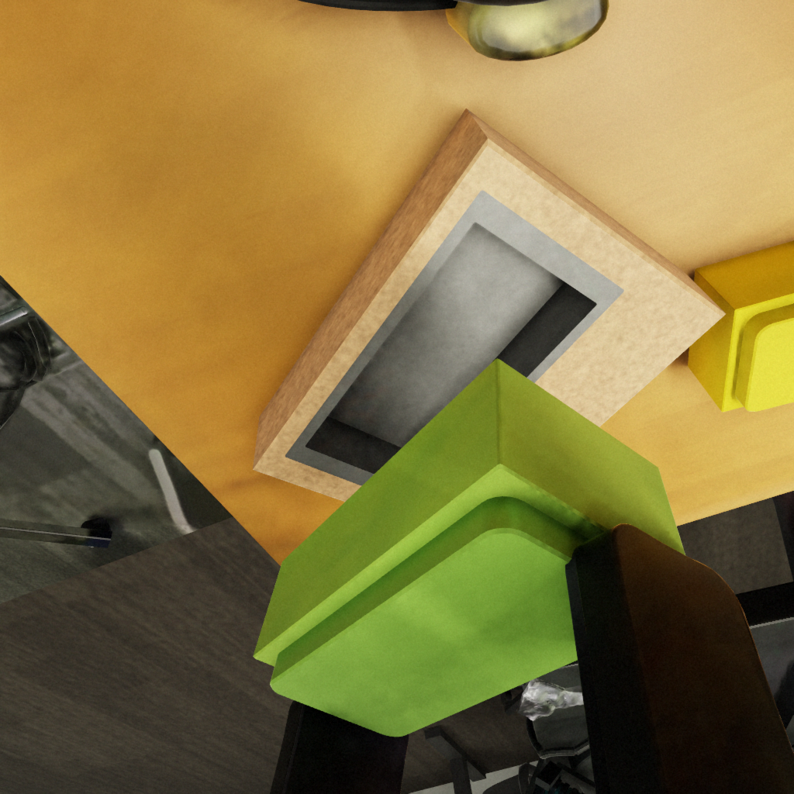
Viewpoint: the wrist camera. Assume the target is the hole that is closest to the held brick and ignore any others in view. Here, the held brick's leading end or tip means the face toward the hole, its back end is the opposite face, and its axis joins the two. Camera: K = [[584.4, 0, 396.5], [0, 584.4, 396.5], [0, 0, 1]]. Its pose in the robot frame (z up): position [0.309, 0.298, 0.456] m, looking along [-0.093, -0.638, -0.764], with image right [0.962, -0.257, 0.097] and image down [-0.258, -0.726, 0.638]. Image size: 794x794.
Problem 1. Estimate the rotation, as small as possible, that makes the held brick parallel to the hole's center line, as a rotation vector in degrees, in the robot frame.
[2, 12, 0]
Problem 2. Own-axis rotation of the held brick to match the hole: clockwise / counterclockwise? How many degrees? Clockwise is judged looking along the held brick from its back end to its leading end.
0°
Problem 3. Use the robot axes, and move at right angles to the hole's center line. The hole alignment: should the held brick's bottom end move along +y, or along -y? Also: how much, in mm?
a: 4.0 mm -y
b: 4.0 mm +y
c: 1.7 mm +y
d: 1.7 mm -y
d
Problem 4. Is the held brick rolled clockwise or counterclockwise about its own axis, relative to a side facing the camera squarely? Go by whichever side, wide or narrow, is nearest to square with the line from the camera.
clockwise
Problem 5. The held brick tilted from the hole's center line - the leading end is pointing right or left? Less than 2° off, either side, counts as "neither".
right
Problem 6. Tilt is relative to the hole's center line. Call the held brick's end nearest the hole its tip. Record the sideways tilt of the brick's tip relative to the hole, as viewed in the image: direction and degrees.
Right, 12°
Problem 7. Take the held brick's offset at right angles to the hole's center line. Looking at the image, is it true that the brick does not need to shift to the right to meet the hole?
No
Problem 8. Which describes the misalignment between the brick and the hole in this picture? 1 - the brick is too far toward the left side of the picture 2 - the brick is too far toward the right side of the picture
1
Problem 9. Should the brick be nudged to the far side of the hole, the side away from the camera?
Yes
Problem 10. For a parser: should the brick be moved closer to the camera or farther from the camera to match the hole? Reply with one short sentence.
It should be moved farther from the camera.
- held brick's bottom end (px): (444, 521)
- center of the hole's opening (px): (441, 380)
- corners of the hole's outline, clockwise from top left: (474, 221), (598, 302), (417, 490), (303, 447)
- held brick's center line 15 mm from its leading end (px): (439, 600)
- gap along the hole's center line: 39.0 mm
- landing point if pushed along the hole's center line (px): (416, 380)
